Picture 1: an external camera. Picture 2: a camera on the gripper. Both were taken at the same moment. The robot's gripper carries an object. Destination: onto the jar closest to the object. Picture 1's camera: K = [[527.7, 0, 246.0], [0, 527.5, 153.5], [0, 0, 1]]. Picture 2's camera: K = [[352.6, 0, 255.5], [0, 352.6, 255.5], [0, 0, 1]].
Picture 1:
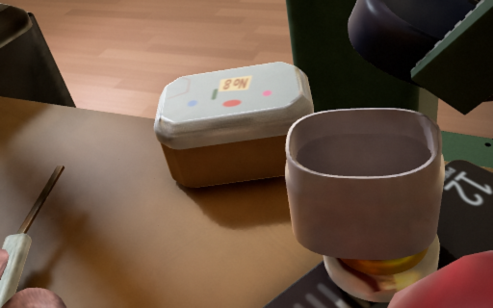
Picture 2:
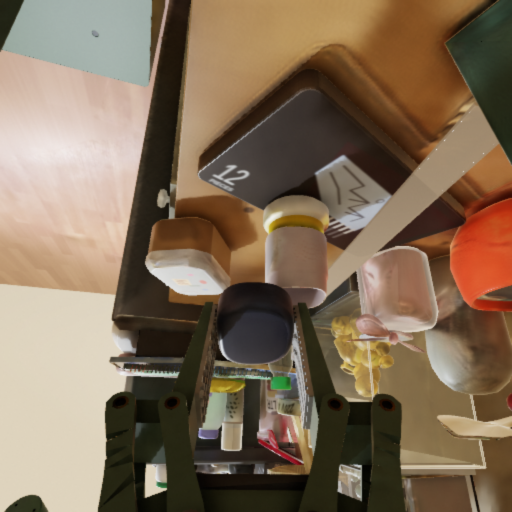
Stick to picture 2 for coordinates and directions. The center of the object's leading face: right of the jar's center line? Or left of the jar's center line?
left
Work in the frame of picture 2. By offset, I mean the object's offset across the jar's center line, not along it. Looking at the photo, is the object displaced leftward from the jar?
Yes
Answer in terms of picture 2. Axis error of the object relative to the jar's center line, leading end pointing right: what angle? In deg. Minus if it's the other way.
-3
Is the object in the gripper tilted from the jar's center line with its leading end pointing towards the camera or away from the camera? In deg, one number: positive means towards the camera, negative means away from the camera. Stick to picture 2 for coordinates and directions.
-24
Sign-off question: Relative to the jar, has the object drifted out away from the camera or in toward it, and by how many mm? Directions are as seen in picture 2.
In toward the camera, 25 mm
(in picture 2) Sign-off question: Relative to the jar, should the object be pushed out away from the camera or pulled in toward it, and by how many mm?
Out away from the camera, 25 mm
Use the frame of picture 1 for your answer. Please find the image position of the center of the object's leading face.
[425, 55]
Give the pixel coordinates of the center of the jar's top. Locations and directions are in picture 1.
[361, 140]
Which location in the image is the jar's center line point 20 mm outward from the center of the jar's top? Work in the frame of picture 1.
[359, 94]
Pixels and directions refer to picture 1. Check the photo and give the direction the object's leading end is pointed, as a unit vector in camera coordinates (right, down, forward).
[-0.24, 0.68, 0.69]
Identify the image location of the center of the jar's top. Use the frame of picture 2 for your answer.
[296, 299]
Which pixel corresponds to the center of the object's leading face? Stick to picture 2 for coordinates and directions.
[255, 315]
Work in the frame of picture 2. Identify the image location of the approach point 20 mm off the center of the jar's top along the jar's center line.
[296, 328]
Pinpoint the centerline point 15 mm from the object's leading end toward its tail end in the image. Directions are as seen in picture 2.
[255, 336]
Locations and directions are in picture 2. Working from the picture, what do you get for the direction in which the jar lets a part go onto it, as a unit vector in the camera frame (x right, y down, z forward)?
[0.03, -0.92, 0.39]
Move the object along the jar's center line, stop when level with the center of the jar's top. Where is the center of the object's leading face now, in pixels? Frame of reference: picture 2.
[256, 287]
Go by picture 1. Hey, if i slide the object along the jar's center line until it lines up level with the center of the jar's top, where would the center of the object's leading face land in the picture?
[423, 95]
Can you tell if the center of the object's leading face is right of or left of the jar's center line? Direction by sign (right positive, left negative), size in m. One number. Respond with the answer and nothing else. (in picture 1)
0.022
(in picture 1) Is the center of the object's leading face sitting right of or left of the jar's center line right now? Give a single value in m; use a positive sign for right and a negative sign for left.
0.022
